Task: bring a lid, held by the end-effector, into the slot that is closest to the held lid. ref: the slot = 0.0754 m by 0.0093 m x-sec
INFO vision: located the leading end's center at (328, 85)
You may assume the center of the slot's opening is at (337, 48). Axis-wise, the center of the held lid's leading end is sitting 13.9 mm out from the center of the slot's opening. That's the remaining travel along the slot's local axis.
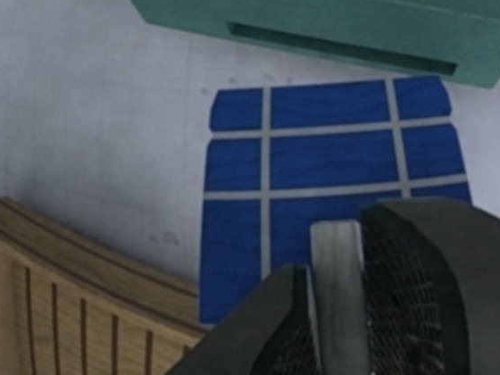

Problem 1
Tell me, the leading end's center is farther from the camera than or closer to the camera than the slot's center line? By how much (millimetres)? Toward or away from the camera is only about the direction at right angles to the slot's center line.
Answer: Closer, 2 mm

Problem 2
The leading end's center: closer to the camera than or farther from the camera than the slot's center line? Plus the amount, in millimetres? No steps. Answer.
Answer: Closer, 2 mm

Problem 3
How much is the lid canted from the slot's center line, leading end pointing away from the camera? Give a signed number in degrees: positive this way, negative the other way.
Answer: 13

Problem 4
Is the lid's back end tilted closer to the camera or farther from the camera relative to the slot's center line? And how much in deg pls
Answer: Closer, 13°

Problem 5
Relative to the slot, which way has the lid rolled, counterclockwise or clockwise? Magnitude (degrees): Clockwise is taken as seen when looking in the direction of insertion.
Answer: Counterclockwise, 1°

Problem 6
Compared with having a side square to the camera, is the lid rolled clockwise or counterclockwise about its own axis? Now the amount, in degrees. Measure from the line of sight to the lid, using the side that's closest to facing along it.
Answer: Counterclockwise, 1°
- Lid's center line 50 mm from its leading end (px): (339, 253)
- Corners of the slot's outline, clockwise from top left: (223, 20), (458, 63), (452, 76), (230, 34)
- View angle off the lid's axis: 57°
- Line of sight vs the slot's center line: 63°
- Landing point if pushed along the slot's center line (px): (338, 45)
